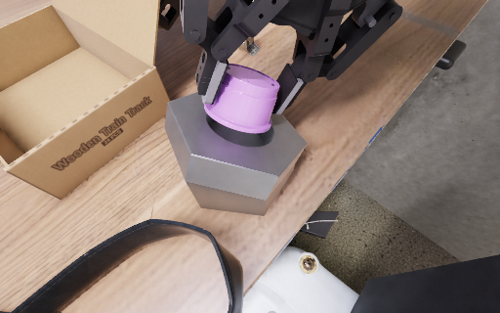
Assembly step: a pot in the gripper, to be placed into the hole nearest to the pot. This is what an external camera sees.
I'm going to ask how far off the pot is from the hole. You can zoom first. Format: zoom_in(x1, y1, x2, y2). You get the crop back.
zoom_in(150, 40, 300, 190)
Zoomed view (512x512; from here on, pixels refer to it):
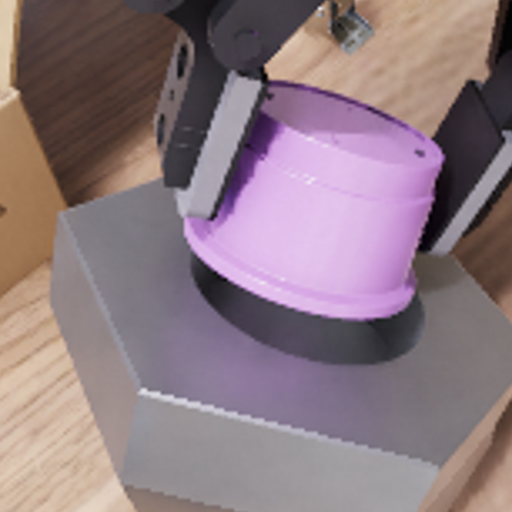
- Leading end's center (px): [301, 255]
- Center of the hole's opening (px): [311, 284]
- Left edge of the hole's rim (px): [194, 243]
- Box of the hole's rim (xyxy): [190, 216, 425, 365]
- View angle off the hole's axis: 58 deg
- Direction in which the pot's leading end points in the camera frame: [-0.32, 0.79, 0.52]
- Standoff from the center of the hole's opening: 5.0 mm
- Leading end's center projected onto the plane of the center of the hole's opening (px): [295, 272]
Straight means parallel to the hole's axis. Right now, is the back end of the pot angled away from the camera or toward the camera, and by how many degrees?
Away from the camera, 7 degrees
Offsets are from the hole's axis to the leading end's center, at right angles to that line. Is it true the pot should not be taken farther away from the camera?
Yes
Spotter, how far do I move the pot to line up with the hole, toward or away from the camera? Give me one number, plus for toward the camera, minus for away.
+2.8 mm
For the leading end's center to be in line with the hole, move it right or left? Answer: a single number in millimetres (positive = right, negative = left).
4.7
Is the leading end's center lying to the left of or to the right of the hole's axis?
Left
